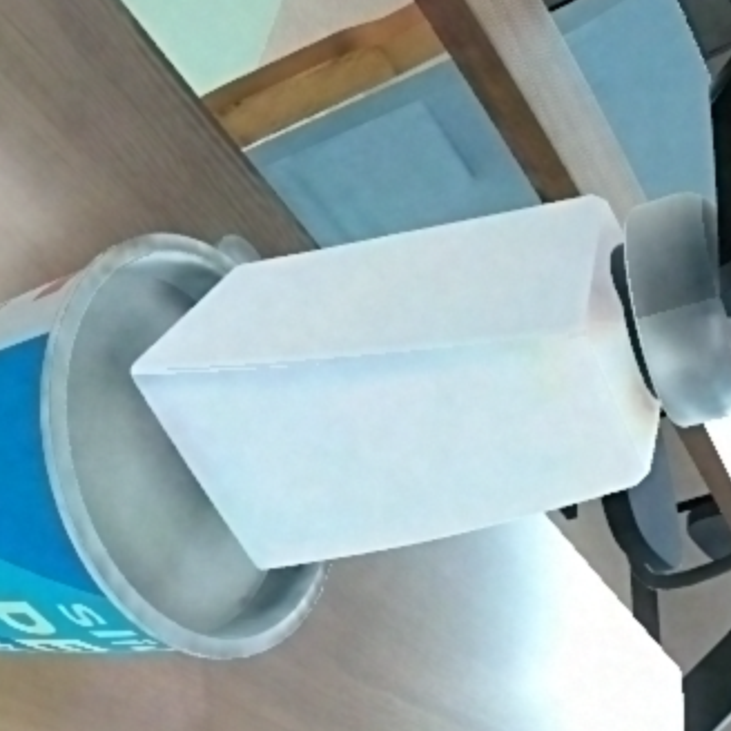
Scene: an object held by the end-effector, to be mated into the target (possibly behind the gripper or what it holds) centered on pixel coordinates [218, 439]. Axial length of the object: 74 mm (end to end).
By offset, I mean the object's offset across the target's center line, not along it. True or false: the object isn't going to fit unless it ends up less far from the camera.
True
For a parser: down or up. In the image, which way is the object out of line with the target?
up
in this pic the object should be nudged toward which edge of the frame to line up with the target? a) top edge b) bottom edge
b
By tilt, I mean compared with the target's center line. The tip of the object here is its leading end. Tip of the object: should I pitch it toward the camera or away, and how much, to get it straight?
Toward, 4°
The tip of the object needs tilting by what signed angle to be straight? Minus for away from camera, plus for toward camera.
+4°
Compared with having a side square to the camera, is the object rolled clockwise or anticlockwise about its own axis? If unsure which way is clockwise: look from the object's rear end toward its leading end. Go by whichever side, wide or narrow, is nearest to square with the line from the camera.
Anticlockwise
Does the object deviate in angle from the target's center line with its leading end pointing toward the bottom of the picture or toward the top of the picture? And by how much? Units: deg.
5° up
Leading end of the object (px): [245, 409]
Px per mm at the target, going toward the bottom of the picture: 6.5
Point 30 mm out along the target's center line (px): [391, 393]
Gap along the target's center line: 5 mm
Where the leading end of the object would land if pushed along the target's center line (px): [218, 416]
